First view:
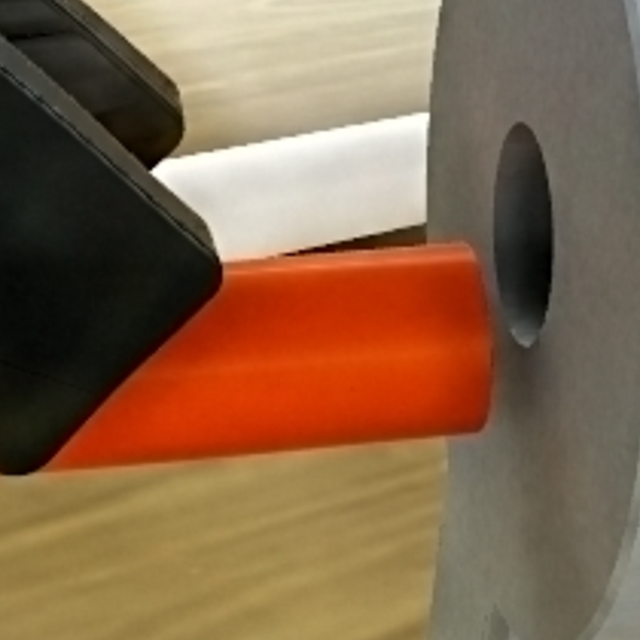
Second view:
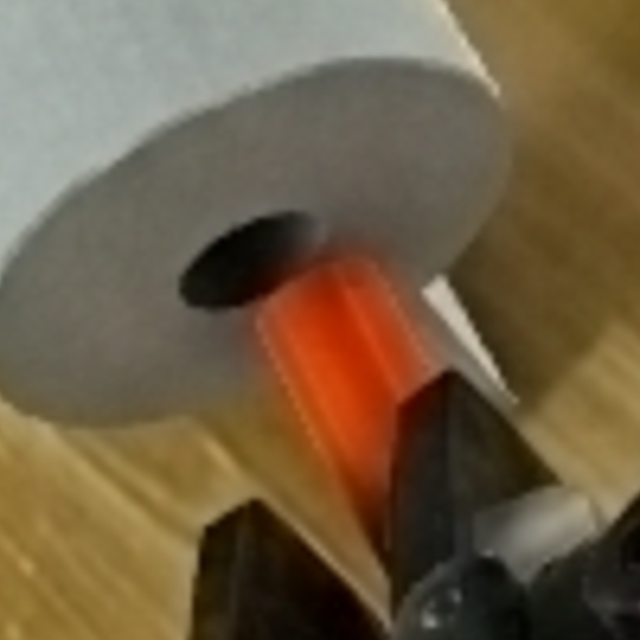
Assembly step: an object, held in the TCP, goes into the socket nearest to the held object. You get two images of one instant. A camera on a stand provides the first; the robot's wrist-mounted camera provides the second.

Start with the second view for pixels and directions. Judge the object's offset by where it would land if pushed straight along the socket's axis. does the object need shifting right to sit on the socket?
no
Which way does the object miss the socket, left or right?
right
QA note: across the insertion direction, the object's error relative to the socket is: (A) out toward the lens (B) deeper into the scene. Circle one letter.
B
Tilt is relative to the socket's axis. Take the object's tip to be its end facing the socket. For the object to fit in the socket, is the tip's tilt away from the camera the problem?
No
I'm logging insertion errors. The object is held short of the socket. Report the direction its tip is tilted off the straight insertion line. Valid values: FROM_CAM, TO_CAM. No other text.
TO_CAM
